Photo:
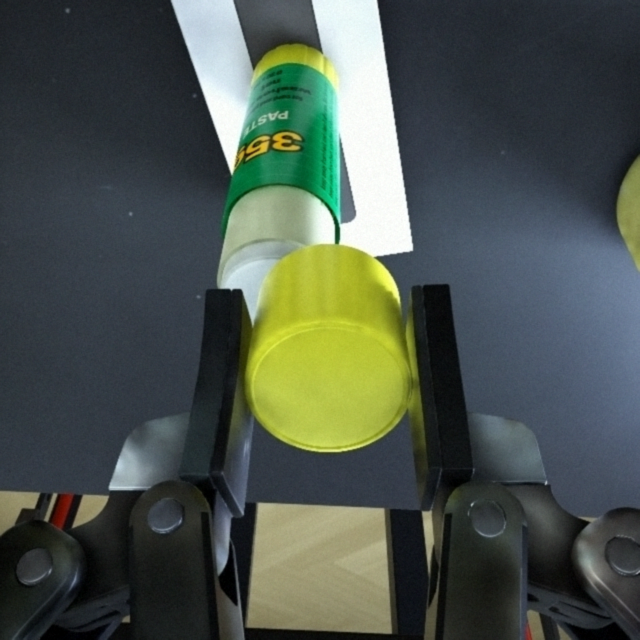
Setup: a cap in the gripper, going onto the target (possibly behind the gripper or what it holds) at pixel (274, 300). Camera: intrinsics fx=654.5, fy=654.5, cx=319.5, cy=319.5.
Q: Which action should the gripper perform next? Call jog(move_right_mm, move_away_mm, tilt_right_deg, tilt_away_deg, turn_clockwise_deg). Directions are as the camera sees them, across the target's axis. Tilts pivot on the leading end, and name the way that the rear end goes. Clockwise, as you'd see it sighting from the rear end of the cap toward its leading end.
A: jog(-11.9, 3.9, 1, 12, 0)
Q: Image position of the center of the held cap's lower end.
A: (328, 307)
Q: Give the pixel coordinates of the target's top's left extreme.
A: (218, 296)
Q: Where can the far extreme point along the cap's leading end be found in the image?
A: (323, 365)
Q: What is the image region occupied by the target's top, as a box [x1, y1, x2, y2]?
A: [218, 255, 330, 339]
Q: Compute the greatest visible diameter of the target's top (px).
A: 112
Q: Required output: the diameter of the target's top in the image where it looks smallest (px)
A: 82
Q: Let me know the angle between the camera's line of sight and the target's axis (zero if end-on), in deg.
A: 42
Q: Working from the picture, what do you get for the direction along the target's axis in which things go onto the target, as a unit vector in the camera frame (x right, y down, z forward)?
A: [0.02, -0.69, 0.72]
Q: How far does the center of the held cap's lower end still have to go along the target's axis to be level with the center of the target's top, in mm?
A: 6 mm
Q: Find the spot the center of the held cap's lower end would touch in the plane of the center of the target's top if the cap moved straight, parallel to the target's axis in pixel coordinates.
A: (328, 289)
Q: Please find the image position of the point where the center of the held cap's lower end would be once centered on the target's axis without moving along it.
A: (272, 317)
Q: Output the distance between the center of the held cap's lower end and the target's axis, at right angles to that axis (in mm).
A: 13
